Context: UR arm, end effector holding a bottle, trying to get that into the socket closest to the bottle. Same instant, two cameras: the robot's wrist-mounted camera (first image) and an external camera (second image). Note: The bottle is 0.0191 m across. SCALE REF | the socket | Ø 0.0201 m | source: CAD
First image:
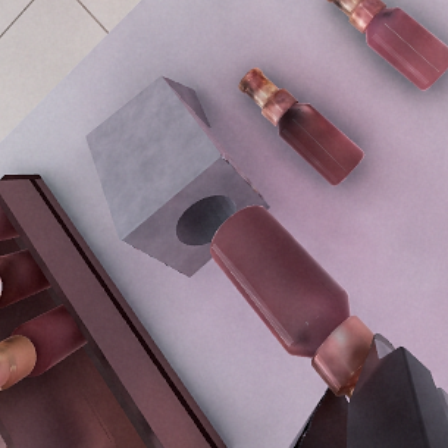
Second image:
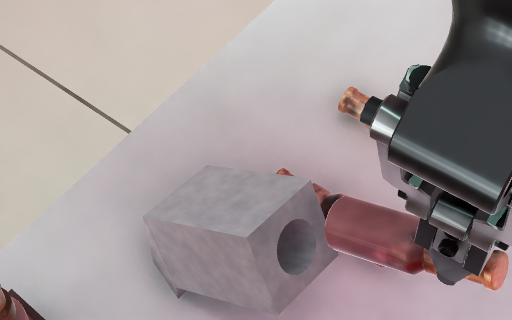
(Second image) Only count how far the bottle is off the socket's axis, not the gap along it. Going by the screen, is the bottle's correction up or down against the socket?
The correction is down on the screen.
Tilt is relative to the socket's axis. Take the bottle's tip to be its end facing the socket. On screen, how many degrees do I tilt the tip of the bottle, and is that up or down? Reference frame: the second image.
6.0°, down
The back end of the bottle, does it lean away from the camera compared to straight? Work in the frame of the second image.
Yes
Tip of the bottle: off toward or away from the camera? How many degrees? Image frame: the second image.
Toward, 12.5°
